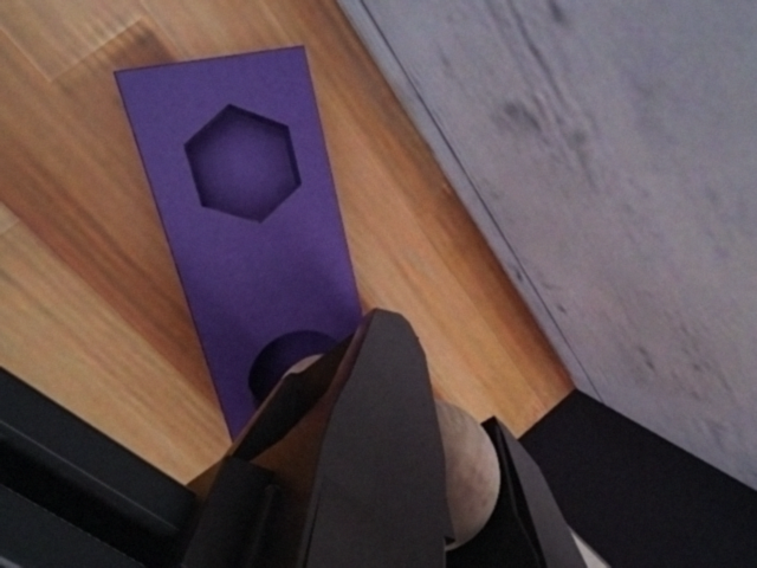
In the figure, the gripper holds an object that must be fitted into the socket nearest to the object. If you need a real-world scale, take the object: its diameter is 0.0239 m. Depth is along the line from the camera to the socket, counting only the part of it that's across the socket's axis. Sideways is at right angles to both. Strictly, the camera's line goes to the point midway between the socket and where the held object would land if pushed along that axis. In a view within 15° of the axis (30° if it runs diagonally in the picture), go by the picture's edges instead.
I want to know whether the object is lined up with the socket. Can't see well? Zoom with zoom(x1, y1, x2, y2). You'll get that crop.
zoom(130, 208, 490, 568)
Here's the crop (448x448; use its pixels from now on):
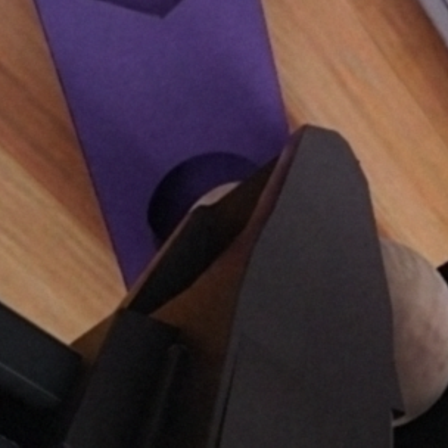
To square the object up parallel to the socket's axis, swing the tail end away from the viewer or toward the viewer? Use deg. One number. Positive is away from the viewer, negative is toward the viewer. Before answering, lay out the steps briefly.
Leading end at (238, 244)
50 mm back along its center line: (369, 327)
If it were straight, that would be at (330, 434)
The difference has a component of 62.2 px toward the viewer
At about 7.1 px/mm, that's 62.2 / 7.1 = 8.8 mm
Its tail end leans asin(8.8 / 50) = 10° that way, so its leading end points away from the viewer
Final answer: 10
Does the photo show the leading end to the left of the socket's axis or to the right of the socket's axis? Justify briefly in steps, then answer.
Leading end at (238, 244), socket at (214, 214)
Gap along the axis ≈ 18.1 mm
Pushed straight in, it lands at (221, 208)
Its miss has a component of 8.7 px to the right
Scale that way ≈ 4.67 px/mm
Offset = 8.7 / 4.67 = 1.9 mm
Final answer: right
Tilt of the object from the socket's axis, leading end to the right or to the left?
left
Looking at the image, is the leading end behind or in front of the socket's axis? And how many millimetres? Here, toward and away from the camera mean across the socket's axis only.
in front, 0.5 mm
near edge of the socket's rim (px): (188, 158)
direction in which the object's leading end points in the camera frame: [-0.41, 0.04, 0.91]
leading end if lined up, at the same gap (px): (230, 250)
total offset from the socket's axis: 1.9 mm
